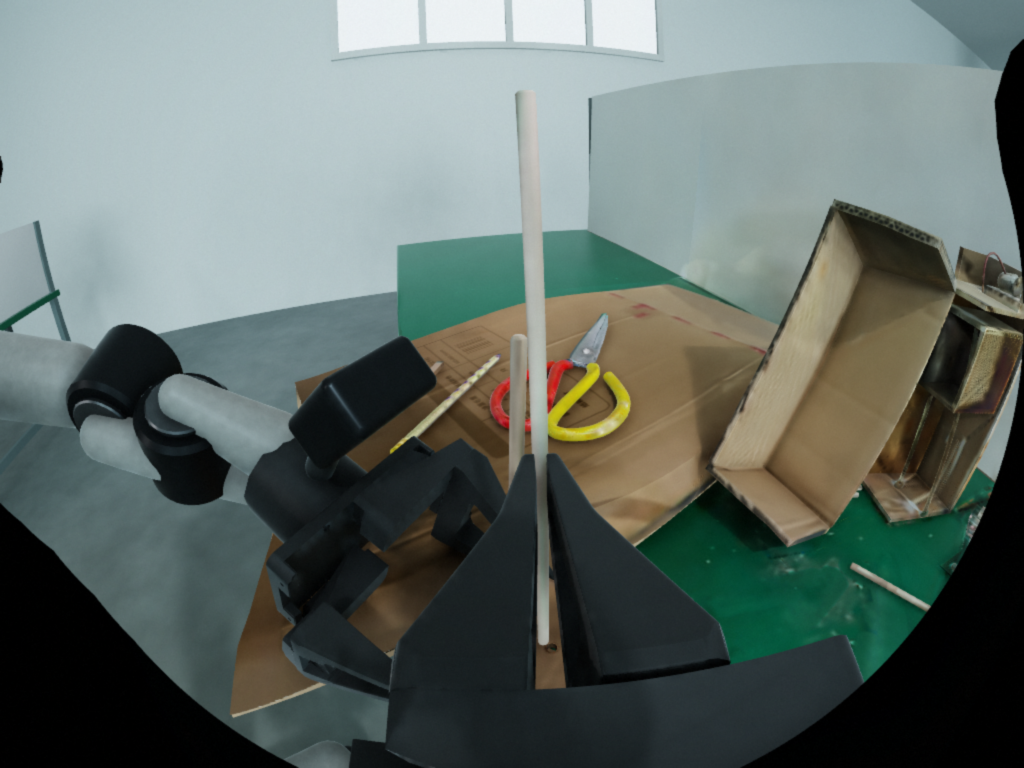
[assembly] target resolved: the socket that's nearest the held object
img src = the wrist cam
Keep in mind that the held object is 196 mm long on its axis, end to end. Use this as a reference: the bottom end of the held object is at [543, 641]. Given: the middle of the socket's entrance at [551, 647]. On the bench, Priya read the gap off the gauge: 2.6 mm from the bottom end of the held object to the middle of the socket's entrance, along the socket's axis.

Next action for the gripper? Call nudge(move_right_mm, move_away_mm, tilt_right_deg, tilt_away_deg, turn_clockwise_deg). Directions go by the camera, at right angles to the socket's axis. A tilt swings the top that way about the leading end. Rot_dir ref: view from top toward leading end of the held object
nudge(3.8, -1.7, 1, 0, 0)
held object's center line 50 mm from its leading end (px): [542, 572]
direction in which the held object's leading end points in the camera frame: [0.05, 0.88, 0.48]
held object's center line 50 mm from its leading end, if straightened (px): [545, 572]
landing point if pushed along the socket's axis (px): [543, 644]
